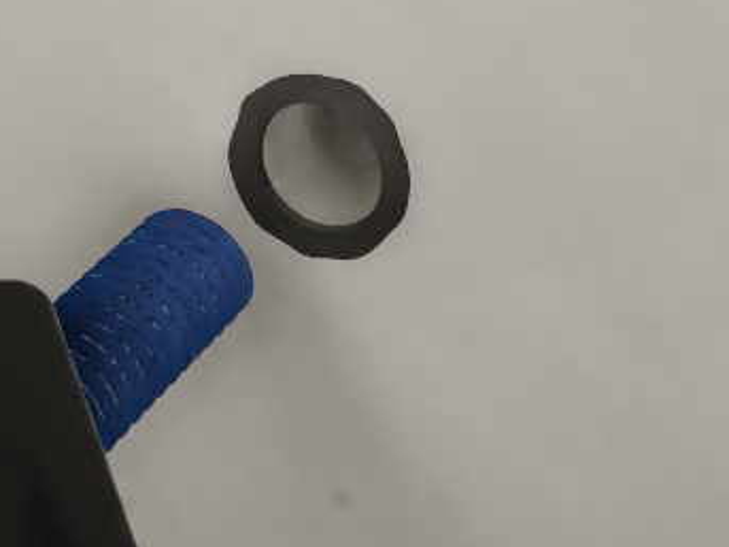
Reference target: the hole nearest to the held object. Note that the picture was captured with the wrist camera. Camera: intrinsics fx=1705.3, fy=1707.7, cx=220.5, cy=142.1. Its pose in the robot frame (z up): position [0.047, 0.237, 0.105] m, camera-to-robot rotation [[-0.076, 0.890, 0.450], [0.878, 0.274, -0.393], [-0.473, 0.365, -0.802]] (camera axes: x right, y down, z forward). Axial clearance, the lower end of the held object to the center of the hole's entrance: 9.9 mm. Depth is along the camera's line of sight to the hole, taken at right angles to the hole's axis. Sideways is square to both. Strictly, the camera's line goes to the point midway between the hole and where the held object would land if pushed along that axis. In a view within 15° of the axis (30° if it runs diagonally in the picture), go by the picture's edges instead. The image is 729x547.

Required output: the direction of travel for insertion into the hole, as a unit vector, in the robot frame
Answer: [0.00, 0.00, -1.00]
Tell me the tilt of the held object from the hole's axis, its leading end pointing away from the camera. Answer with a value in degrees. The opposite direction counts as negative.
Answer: -7
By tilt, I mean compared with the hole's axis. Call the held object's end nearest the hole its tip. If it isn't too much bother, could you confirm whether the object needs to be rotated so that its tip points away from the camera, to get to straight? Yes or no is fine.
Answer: Yes
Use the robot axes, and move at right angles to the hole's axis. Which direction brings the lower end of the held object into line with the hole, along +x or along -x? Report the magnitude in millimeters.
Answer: -x, 3 mm
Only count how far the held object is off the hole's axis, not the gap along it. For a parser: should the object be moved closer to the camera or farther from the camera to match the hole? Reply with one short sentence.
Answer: It should be moved closer to the camera.
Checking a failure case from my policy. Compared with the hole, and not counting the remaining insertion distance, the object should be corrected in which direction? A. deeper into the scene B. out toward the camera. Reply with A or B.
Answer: B
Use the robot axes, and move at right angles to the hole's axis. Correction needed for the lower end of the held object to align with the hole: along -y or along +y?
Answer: +y
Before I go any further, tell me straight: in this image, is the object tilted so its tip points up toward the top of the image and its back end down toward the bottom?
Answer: Yes
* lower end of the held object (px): (195, 263)
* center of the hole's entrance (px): (317, 168)
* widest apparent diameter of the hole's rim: 139 px
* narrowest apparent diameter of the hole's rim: 113 px
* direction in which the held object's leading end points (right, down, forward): [0.52, -0.45, 0.72]
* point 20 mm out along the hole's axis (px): (160, 307)
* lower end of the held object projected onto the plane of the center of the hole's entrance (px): (269, 199)
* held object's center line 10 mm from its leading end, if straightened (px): (109, 339)
